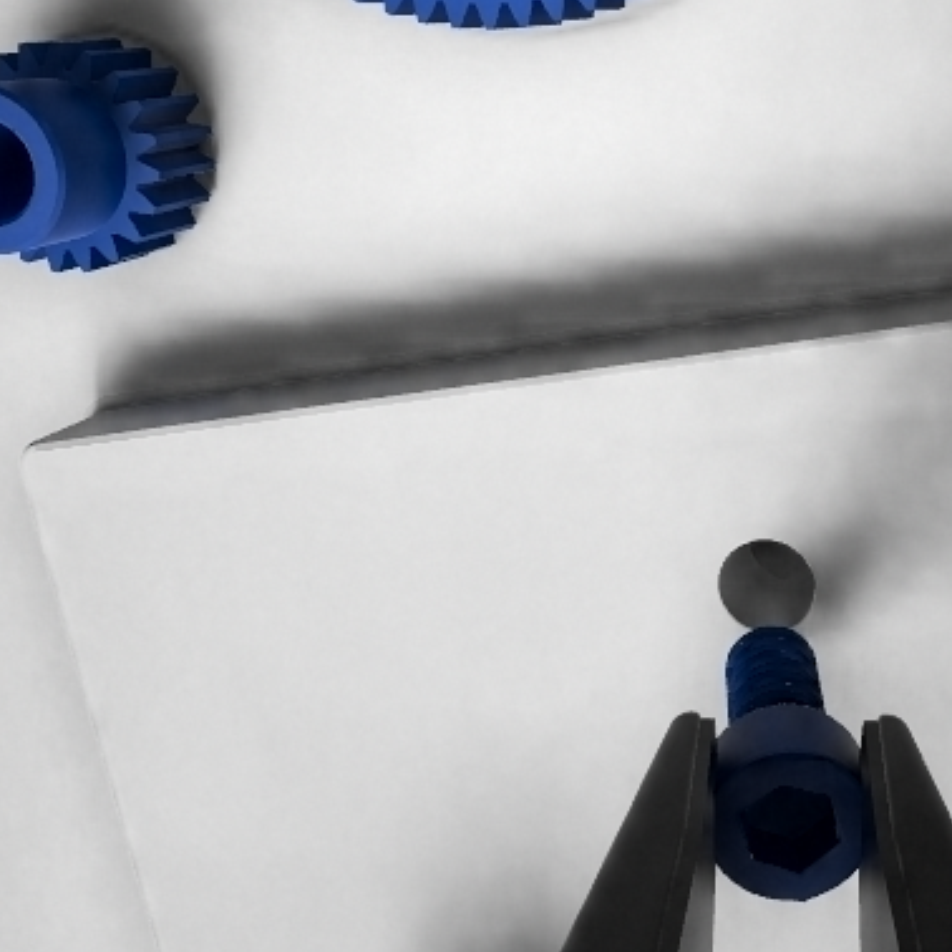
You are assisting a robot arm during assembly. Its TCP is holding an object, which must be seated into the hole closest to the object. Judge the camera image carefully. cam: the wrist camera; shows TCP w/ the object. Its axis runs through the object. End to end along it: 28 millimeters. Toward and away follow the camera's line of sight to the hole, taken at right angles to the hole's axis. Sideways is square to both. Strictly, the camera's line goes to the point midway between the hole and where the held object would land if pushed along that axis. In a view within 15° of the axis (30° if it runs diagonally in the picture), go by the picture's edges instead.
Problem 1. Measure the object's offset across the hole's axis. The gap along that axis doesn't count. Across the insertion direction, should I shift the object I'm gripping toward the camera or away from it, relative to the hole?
I should shift it toward the camera.
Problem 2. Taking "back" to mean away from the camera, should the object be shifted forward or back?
forward
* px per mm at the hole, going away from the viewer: 9.9
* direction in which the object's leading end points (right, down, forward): [-0.03, -0.31, 0.95]
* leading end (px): x=770, y=664
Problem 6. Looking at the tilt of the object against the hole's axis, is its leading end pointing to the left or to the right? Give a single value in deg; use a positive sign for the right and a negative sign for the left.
-13
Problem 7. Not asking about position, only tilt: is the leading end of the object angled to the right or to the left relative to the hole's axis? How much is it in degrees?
13° left
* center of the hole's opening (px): x=766, y=586
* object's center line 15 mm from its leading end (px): x=780, y=744
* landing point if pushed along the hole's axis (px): x=782, y=639
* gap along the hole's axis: 6.1 mm
